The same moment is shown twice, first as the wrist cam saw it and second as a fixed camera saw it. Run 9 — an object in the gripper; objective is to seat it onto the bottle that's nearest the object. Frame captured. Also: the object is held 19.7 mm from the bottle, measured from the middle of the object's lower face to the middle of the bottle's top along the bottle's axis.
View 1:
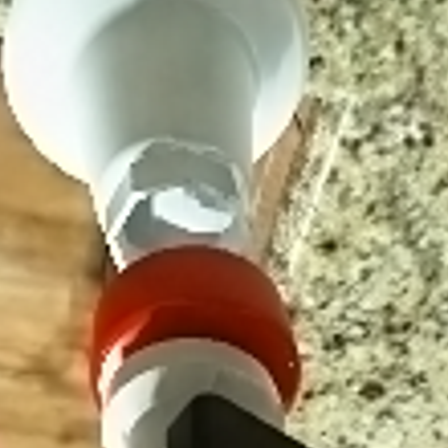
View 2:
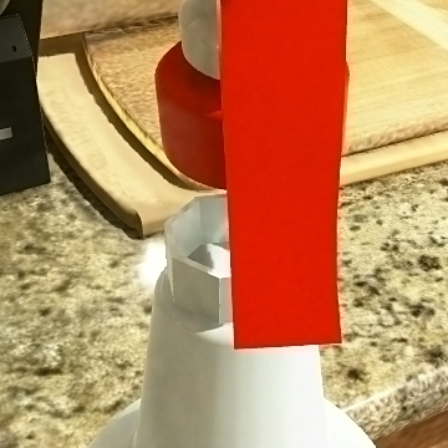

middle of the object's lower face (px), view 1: x=190, y=330
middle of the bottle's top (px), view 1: x=180, y=241
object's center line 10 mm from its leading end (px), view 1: x=194, y=367
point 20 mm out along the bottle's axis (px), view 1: x=189, y=309
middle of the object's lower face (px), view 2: x=253, y=134
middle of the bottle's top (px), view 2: x=233, y=231
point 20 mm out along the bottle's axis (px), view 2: x=234, y=142
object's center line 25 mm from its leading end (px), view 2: x=250, y=5
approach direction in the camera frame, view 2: [-0.03, 0.78, 0.63]
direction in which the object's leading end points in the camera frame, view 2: [0.01, 0.73, 0.68]
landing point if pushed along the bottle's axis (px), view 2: x=251, y=222
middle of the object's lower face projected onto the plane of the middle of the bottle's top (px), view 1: x=181, y=261

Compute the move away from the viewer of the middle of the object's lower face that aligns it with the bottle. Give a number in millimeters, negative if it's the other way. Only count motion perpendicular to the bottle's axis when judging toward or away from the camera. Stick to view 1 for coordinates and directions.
-5

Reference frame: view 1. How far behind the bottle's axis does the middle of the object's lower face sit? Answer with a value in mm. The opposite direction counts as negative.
+5

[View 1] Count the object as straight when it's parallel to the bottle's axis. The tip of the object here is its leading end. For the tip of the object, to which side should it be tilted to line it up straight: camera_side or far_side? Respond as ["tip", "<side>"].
["tip", "camera_side"]

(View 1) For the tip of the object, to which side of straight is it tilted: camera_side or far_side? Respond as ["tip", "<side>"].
["tip", "far_side"]

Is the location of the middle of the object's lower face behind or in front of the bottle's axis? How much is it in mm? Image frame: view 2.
behind, 3 mm

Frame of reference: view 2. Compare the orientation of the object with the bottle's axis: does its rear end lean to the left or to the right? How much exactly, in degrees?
left, 2°

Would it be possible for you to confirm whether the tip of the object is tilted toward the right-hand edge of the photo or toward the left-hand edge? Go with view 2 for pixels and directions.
It is tilted toward the right-hand edge.
